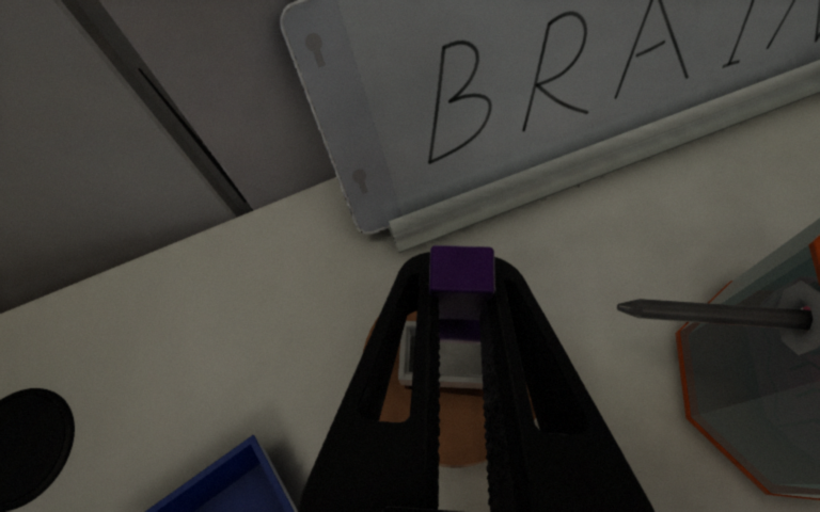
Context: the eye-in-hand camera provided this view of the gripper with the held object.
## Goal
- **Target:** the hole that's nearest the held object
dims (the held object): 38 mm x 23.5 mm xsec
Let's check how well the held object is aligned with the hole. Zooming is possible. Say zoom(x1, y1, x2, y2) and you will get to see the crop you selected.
zoom(280, 150, 550, 420)
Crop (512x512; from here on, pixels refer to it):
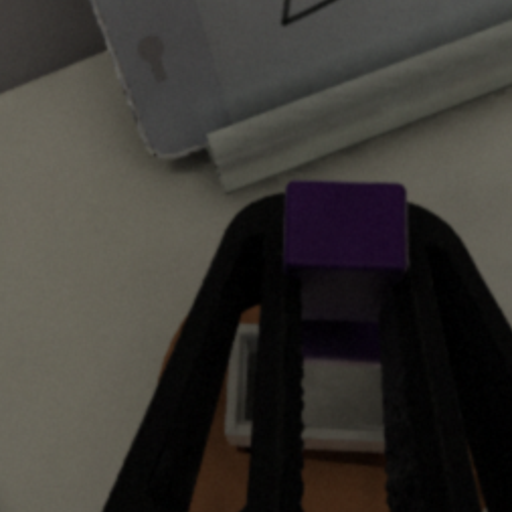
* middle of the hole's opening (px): (327, 406)
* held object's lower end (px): (318, 395)
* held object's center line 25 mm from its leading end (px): (322, 372)
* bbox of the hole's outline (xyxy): [235, 346, 416, 470]
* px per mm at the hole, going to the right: 4.4
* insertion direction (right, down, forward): [0.08, 0.42, 0.90]
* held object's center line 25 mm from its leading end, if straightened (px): (317, 366)
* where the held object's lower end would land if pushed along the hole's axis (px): (318, 403)
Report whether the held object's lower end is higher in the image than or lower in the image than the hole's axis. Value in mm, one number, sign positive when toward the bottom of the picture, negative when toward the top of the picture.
-0.7
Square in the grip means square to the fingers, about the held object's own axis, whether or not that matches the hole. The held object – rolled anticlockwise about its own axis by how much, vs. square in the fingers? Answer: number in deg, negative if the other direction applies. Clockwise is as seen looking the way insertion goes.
1
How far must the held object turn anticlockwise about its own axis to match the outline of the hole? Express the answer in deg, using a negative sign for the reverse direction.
-4
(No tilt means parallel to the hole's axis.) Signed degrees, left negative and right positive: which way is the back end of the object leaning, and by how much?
+2°
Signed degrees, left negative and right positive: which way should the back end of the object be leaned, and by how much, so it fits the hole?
-2°
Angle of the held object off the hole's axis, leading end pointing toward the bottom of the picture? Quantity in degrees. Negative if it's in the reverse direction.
-3
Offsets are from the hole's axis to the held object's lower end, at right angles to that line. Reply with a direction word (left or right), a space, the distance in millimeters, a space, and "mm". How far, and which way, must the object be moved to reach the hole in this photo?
right 1.9 mm
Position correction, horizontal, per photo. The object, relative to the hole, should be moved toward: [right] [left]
Right
